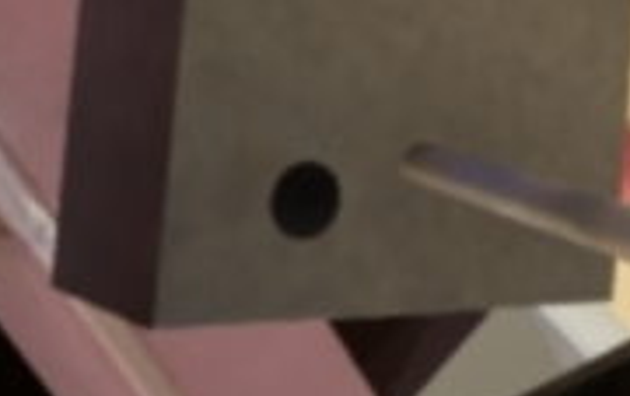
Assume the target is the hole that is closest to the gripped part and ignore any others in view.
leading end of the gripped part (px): x=418, y=162
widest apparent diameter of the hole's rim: 81 px
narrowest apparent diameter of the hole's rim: 68 px
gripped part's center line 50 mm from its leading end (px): x=613, y=227
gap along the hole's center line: 14.8 mm
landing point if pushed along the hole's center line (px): x=348, y=145

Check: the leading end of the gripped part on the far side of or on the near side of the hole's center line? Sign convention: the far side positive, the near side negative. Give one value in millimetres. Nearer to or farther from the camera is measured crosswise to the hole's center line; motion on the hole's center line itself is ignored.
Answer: 3.2

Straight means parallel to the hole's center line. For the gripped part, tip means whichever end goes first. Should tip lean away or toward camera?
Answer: toward

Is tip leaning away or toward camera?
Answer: away
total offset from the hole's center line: 7.6 mm
